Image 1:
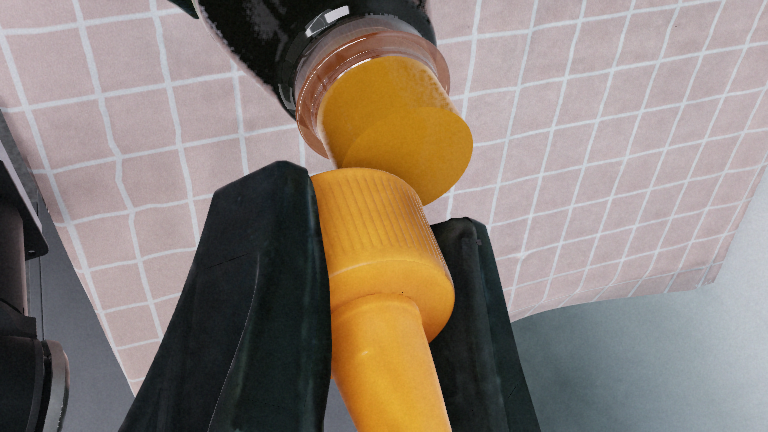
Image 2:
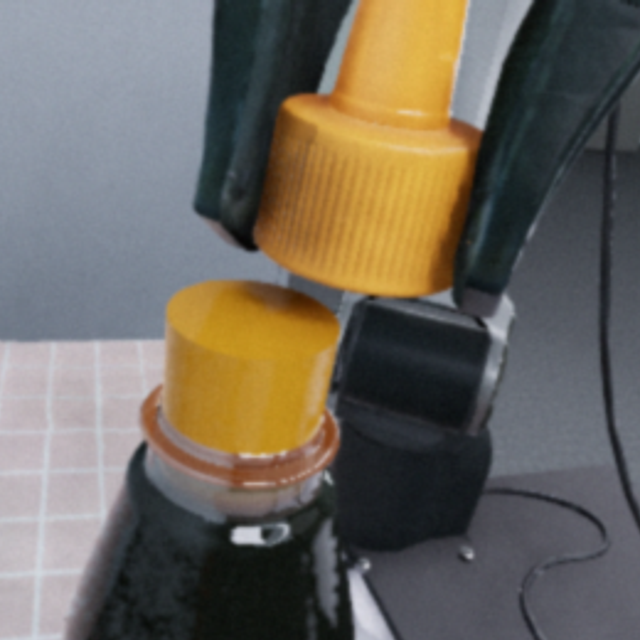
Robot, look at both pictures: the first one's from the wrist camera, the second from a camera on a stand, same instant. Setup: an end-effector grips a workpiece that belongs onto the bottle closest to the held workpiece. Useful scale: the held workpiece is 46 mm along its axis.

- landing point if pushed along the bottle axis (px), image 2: (346, 300)
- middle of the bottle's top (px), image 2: (253, 315)
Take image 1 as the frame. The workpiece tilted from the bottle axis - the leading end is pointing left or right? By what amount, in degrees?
right, 2 deg
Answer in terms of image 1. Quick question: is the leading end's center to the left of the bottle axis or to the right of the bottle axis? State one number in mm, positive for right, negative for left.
-17
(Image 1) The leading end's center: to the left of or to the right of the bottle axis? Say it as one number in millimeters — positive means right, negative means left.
-17
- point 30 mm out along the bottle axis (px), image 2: (282, 102)
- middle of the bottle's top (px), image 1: (408, 164)
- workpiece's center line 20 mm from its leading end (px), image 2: (388, 116)
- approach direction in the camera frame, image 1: [-0.32, -0.69, 0.65]
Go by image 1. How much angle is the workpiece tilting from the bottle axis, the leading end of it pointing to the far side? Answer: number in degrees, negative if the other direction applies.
1
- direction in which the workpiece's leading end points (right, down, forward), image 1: [-0.29, -0.69, 0.66]
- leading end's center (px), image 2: (356, 251)
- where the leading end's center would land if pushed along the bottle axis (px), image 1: (322, 203)
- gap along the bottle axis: 8 mm
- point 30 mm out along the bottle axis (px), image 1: (474, 289)
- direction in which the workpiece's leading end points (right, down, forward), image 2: [-0.14, 0.86, 0.49]
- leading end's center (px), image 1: (335, 235)
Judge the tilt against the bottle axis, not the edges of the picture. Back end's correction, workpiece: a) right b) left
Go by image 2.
b
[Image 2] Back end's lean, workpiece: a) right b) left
a
